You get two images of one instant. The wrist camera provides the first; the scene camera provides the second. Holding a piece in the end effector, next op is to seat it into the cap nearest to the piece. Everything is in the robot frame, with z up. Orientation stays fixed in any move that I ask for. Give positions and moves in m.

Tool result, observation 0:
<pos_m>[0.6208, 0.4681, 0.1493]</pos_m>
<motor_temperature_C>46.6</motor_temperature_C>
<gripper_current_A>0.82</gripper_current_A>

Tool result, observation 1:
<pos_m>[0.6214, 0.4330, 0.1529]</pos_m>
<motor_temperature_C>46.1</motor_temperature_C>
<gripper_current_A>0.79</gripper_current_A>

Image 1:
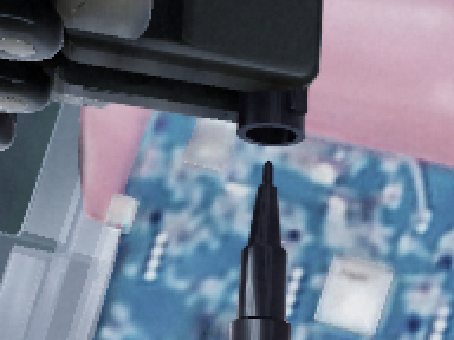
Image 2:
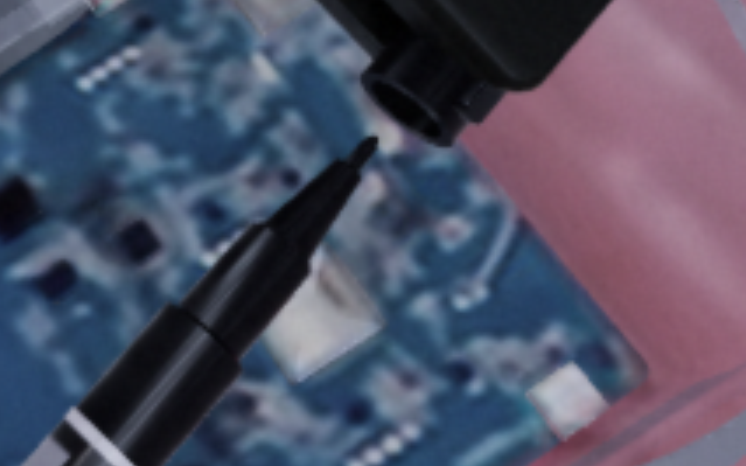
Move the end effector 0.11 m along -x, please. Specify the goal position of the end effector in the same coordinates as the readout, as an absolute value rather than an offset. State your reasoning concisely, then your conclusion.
Now at [0.6214, 0.4330, 0.1529]
Move by [-0.1100, 0.0000, 0.0000]
x: 0.6214 - 0.1100 = 0.5114
y: 0.4330 + 0.0000 = 0.4330
z: 0.1529 + 0.0000 = 0.1529
Answer: [0.5114, 0.4330, 0.1529]
